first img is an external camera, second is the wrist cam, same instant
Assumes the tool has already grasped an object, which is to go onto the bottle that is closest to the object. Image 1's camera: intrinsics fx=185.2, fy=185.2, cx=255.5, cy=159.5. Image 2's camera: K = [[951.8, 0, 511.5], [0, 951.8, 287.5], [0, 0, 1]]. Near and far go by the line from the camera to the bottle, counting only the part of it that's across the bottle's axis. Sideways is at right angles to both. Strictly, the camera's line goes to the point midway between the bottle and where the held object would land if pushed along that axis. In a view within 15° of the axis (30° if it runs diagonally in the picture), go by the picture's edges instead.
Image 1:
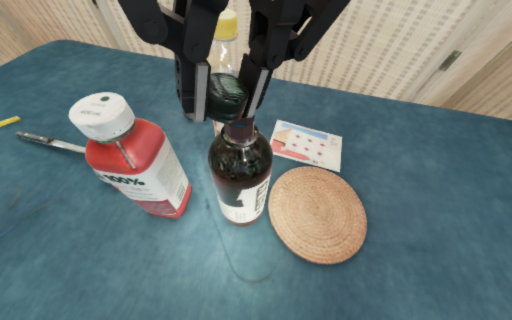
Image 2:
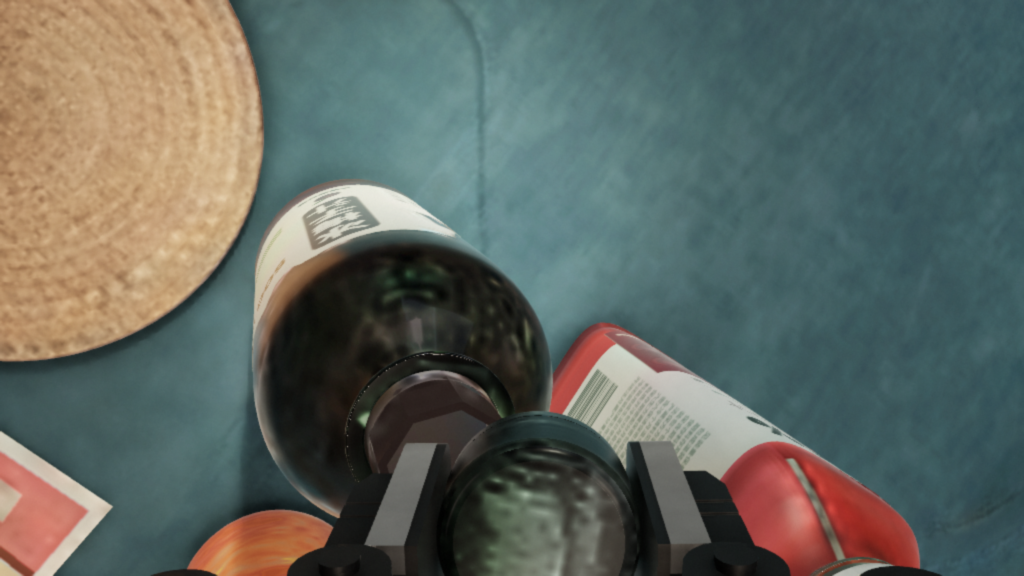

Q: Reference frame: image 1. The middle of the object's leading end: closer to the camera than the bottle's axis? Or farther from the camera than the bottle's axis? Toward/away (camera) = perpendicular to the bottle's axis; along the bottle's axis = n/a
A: Closer

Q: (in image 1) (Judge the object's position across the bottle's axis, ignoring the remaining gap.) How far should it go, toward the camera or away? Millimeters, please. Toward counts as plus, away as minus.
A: -2.2 mm

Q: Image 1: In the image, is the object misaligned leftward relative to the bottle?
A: Yes

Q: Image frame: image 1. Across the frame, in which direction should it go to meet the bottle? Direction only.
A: right

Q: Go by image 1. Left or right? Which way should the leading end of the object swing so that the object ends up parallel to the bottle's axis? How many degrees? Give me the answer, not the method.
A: Right, 16 degrees
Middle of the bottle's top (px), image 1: [239, 117]
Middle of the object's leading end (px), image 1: [222, 108]
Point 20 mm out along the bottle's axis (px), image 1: [238, 94]
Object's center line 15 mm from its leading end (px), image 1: [226, 90]
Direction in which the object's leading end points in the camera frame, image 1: [-0.32, 0.56, 0.76]
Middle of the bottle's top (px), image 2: [450, 470]
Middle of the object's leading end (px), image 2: [538, 500]
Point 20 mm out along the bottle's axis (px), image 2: [475, 521]
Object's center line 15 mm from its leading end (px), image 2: [538, 534]
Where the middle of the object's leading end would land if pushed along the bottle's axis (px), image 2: [520, 473]
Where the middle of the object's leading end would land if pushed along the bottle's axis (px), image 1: [223, 120]

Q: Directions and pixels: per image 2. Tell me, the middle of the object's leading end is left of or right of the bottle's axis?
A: Right

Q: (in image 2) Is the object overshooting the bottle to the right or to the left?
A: right
